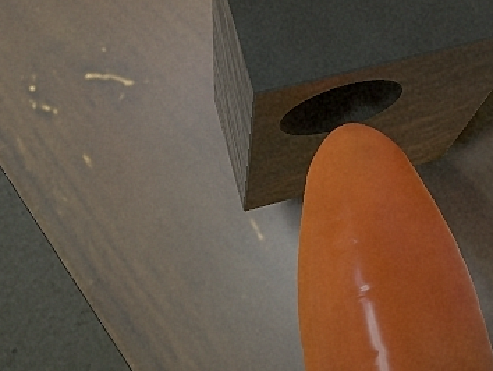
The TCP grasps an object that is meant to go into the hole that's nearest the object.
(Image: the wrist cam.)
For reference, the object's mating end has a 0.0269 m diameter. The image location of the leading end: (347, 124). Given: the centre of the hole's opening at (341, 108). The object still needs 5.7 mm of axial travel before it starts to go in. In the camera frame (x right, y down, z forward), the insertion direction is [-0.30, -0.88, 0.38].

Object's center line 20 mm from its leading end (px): (365, 210)
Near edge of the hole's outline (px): (334, 88)
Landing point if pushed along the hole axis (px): (340, 102)
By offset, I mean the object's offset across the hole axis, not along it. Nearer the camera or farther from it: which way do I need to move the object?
Farther from it.
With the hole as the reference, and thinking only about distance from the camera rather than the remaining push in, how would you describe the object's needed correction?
Further from the camera
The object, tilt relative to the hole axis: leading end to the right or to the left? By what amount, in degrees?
5° right
